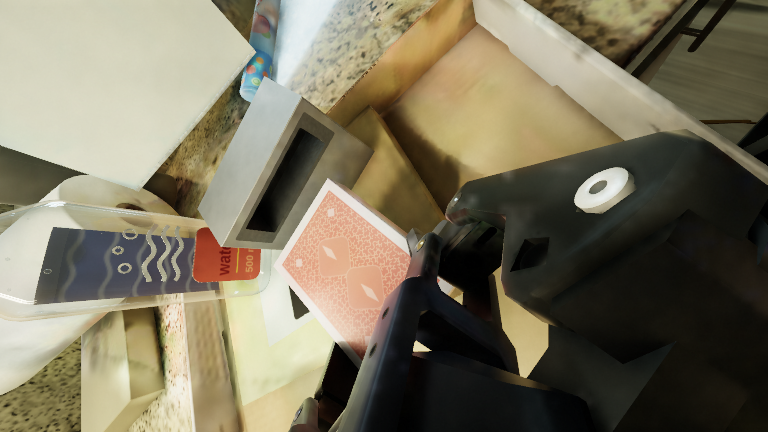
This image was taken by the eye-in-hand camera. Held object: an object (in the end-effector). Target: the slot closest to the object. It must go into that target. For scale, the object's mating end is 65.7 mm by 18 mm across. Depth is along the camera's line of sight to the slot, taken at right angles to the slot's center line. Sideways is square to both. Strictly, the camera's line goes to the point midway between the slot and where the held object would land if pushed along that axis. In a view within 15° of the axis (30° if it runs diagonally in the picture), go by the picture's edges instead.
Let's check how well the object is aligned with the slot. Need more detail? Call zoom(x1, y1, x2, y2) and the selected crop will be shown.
zoom(160, 90, 410, 340)
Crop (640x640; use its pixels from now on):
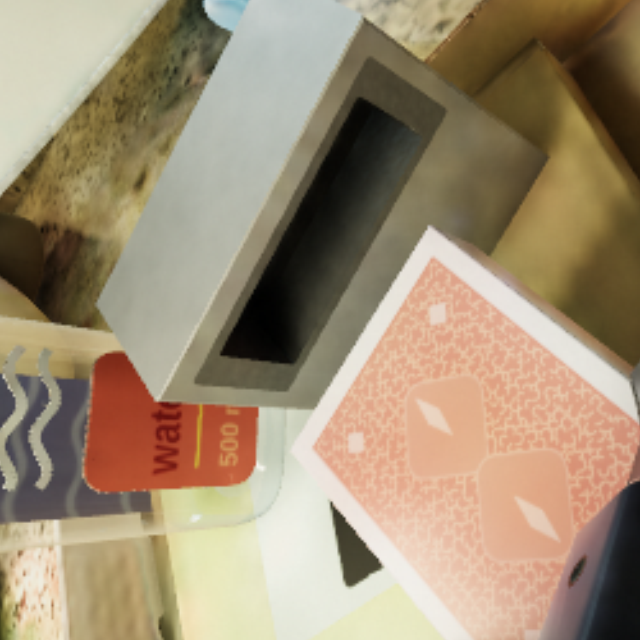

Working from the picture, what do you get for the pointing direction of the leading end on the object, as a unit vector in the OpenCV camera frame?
[-0.72, -0.55, 0.43]

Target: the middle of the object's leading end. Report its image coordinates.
[382, 344]

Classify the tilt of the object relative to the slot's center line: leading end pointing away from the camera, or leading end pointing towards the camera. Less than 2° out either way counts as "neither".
Towards

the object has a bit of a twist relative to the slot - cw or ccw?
cw

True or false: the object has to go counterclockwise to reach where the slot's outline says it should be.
True.

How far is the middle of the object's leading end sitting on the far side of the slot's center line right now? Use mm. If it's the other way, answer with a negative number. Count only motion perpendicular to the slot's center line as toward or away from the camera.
20.2

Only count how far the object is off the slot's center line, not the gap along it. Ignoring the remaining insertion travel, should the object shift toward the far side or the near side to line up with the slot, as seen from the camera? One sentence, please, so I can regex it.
It should shift toward the near side.

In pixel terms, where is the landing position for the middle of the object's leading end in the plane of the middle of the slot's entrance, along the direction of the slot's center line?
[345, 307]

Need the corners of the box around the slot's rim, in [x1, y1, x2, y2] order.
[216, 95, 424, 365]

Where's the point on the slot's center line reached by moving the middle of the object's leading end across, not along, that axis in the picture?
[363, 279]

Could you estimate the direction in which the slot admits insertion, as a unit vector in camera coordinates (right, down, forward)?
[-0.69, -0.52, 0.50]

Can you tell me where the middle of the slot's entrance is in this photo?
[323, 242]

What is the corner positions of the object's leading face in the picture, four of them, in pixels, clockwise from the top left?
[429, 223], [472, 243], [341, 448], [286, 450]

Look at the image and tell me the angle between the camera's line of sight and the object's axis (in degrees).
53°

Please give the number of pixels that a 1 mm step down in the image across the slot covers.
4.3
